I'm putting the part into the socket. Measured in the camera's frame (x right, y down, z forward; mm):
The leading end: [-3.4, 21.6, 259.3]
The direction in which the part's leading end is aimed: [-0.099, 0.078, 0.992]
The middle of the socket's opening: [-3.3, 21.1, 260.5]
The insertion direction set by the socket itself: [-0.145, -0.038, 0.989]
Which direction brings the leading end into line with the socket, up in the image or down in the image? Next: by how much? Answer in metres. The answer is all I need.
Up, 0.0005 m
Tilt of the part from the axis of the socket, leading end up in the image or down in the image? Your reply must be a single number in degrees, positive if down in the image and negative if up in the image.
7
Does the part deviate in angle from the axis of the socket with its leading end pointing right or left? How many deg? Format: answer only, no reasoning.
Right, 3 degrees
